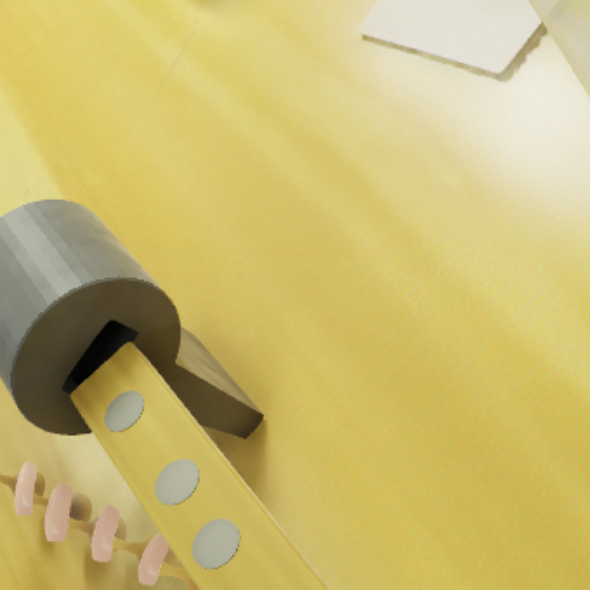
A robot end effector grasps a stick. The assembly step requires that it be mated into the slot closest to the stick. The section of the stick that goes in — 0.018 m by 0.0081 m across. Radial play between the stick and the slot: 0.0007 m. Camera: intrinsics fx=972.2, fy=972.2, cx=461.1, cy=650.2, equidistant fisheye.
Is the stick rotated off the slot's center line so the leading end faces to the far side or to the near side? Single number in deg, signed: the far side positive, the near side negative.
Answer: +2
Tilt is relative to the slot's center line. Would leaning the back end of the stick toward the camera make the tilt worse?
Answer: Yes
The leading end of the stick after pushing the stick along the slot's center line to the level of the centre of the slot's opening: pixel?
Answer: (103, 370)
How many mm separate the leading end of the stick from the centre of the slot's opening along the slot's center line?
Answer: 2 mm
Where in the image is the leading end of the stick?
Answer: (107, 376)
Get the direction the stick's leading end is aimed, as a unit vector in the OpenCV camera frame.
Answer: [-0.60, -0.69, 0.41]
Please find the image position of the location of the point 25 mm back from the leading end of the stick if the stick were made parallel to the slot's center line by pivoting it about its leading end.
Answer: (155, 441)
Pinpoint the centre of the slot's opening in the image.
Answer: (99, 360)
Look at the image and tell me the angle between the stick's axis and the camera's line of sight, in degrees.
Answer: 40
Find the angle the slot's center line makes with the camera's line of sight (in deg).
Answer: 41
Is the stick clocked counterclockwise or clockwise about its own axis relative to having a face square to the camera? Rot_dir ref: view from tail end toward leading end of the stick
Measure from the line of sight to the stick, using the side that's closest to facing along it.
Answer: counterclockwise
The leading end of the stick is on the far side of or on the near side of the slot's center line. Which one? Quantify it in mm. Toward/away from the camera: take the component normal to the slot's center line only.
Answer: 3 mm to the far side
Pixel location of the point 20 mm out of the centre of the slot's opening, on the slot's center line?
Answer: (136, 411)
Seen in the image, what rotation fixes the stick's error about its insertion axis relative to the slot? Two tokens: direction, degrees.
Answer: anticlockwise 16
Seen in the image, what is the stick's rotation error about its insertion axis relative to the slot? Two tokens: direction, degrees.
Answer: clockwise 16
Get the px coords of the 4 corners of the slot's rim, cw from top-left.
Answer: (109, 317), (140, 332), (90, 401), (58, 389)
